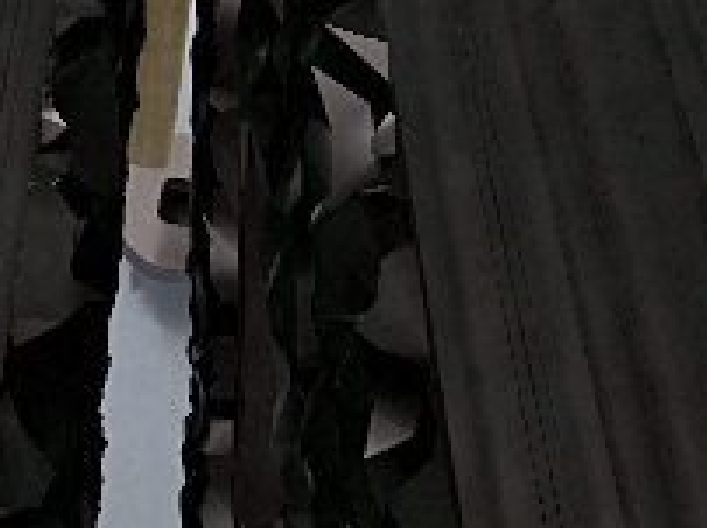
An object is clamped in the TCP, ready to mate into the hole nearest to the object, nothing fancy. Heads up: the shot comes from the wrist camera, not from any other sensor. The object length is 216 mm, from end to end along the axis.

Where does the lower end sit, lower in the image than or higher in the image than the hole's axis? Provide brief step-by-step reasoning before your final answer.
Lower end at (148, 146), hole at (182, 202)
Gap along the axis ≈ 38.8 mm
Pushed straight in, it lands at (143, 175)
Its miss has a component of 27.1 px toward the top of the picture
Scale that way ≈ 5.89 px/mm
Offset = 27.1 / 5.89 = 4.6 mm
Final answer: higher
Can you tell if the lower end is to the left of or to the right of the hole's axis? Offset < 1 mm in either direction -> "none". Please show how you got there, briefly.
Lower end at (148, 146), hole at (182, 202)
Gap along the axis ≈ 38.8 mm
Pushed straight in, it lands at (143, 175)
Its miss has a component of 39.3 px to the left
Scale that way ≈ 5.9 px/mm
Offset = 39.3 / 5.9 = 6.7 mm
Final answer: left
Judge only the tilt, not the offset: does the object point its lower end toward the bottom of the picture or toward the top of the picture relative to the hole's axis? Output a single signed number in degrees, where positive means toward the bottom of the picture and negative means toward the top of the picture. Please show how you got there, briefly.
Lower end at (148, 146)
50 mm back along its center line: (156, 42)
If it were straight, that would be at (158, 92)
The difference has a component of 50.5 px toward the top of the picture
At about 8.32 px/mm, that's 50.5 / 8.32 = 6.1 mm
Its top leans asin(6.1 / 50) = 7° that way, so its lower end points toward the bottom of the picture
Final answer: 7
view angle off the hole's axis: 6°
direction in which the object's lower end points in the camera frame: [0.02, 0.31, 0.95]
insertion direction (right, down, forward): [0.01, 0.20, 0.98]
